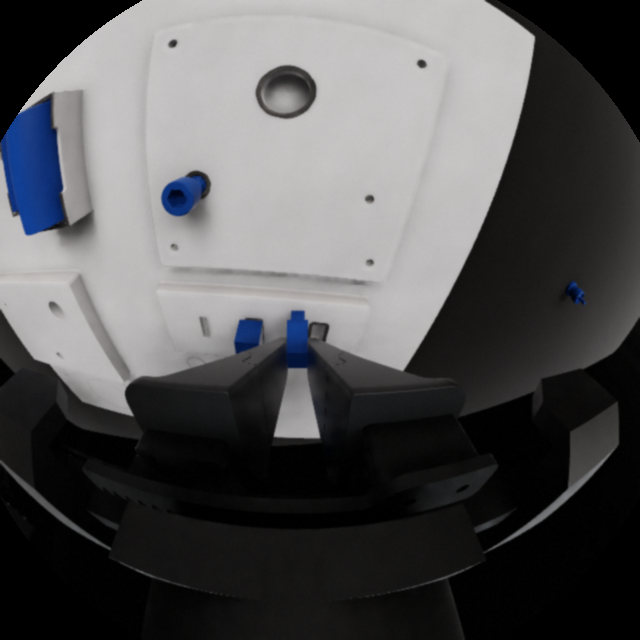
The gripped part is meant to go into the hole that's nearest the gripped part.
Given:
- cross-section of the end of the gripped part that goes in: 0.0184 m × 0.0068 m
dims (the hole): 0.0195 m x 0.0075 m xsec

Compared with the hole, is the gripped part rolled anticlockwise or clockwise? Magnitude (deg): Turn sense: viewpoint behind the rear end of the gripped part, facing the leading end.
Anticlockwise, 6°

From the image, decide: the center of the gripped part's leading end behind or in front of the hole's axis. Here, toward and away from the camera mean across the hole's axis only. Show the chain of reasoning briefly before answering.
Leading end at (298, 325), hole at (316, 337)
Gap along the axis ≈ 2.6 mm
Pushed straight in, it lands at (298, 321)
Its miss has a component of 16.1 px toward the viewer
Scale that way ≈ 1.28 px/mm
Offset = 16.1 / 1.28 = 12.6 mm
Answer: In front

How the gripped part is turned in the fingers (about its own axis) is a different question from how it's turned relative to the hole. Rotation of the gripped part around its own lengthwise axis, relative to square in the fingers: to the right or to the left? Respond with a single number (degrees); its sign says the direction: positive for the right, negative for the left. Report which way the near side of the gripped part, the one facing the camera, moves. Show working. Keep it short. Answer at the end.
Across its leading end, its midline runs from (291, 325) to (304, 325)
Square in the fingers, that would run from (291, 325) to (304, 325)
So it's rolled about 0°
Answer: 0

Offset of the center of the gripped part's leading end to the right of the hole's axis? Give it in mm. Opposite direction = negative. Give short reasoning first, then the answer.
Leading end at (298, 325), hole at (316, 337)
Gap along the axis ≈ 2.6 mm
Pushed straight in, it lands at (298, 321)
Its miss has a component of 18.2 px to the left
Scale that way ≈ 1.81 px/mm
Offset = 18.2 / 1.81 = 10.1 mm
Answer: -10.1

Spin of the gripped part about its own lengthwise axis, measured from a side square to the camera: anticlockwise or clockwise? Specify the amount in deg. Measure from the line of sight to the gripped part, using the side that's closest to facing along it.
Anticlockwise, 2°

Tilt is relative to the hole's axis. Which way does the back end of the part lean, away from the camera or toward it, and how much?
Toward the camera, 7 degrees.

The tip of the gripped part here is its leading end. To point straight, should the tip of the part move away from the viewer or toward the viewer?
toward
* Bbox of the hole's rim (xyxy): [308, 324, 326, 348]
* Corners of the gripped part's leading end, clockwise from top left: (291, 310), (304, 310), (304, 338), (292, 338)
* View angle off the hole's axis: 47°
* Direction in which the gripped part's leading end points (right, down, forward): [-0.05, -0.59, 0.81]
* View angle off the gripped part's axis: 37°
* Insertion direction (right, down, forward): [-0.05, -0.68, 0.73]
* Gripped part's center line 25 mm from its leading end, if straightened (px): (297, 362)
